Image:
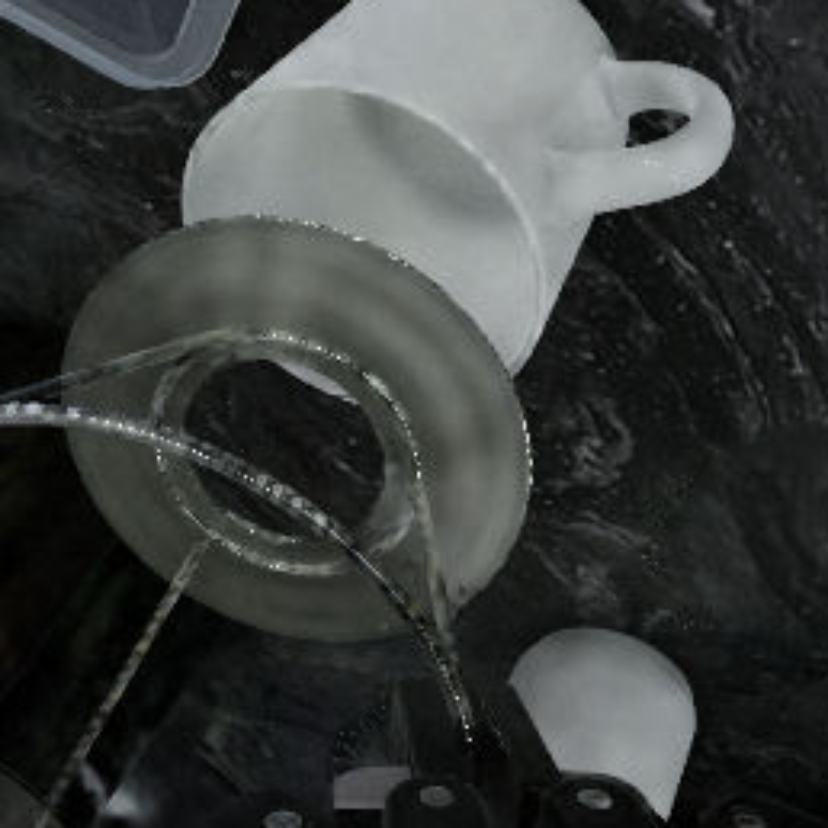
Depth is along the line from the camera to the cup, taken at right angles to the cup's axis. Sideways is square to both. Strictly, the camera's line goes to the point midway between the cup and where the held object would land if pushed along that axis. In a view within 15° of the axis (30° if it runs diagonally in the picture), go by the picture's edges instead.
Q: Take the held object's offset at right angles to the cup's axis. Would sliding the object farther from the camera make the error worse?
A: Yes
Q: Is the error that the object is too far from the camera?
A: Yes
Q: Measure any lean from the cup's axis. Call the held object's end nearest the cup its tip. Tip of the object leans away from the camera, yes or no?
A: Yes
